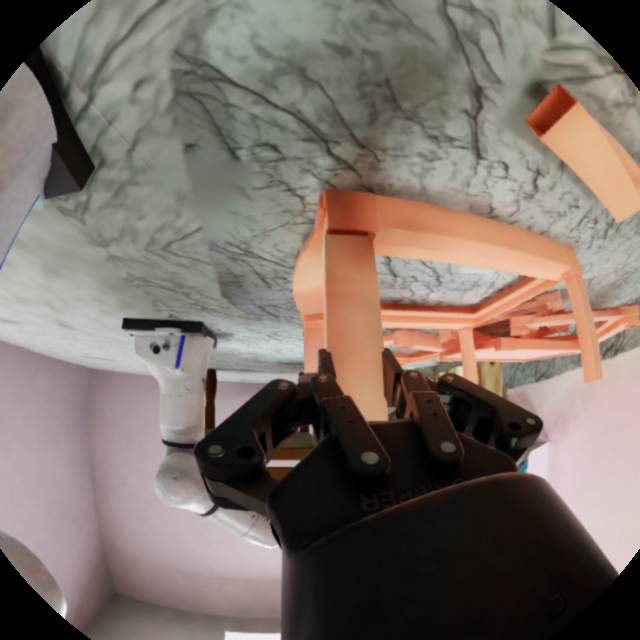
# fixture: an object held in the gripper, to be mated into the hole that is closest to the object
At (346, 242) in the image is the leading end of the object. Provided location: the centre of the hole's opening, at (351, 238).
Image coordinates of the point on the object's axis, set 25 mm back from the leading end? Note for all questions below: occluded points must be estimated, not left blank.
(348, 271)

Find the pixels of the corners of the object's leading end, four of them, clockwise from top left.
(323, 234), (372, 236), (367, 250), (322, 249)

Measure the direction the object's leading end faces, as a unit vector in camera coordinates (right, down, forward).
[-0.01, -0.95, 0.32]

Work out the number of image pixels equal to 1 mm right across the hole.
1.3

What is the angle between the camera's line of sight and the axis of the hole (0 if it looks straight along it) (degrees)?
56

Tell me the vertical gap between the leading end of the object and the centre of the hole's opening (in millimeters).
5

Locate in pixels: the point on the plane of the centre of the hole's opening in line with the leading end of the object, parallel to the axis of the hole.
(346, 237)

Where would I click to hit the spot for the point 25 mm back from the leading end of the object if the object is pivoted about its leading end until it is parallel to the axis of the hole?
(348, 272)

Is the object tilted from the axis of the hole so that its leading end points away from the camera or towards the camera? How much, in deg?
2° away

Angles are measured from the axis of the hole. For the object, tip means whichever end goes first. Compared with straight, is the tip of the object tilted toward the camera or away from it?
The tip is tilted 2° away from the camera.

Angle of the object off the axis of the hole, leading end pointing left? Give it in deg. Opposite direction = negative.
0

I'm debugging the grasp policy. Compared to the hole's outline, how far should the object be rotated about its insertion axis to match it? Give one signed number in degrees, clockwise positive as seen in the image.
4°

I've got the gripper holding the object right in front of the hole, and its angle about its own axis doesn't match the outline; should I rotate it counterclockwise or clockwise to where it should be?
Rotate it 4° clockwise.

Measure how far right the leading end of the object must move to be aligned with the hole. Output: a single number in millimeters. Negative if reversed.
4
